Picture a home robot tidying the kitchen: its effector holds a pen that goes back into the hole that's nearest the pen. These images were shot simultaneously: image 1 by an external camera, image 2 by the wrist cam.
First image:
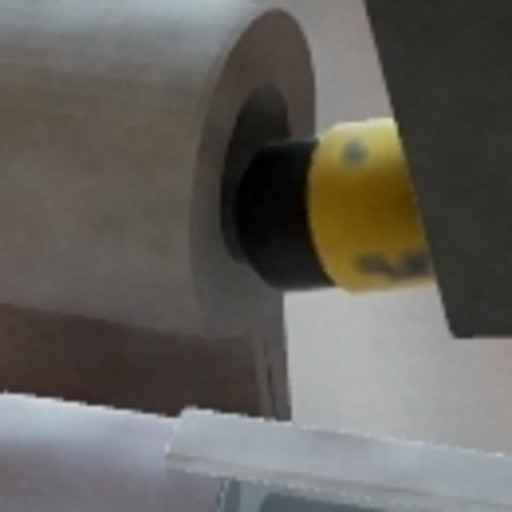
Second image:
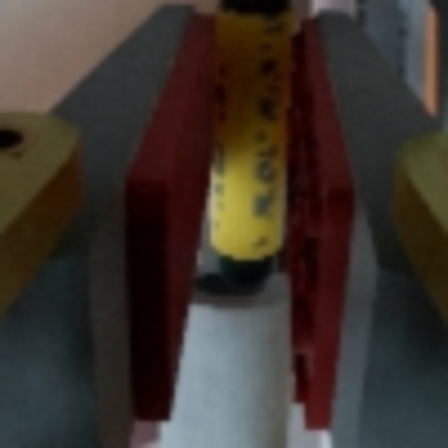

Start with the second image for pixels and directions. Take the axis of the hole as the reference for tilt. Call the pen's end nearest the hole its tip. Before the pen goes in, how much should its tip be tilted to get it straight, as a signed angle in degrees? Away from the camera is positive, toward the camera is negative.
-16°

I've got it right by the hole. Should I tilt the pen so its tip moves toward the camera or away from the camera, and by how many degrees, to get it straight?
Tip toward the camera, 16°

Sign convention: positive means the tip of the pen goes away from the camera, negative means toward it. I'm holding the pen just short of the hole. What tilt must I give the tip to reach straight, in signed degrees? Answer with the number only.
-16

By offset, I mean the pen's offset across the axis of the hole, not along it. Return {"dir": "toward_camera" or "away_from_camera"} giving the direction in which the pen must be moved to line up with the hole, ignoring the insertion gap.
{"dir": "toward_camera"}

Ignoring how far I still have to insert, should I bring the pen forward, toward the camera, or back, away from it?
I should bring it forward.

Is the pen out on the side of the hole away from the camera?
Yes

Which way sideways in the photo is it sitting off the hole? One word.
right

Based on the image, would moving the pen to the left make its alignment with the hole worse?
No
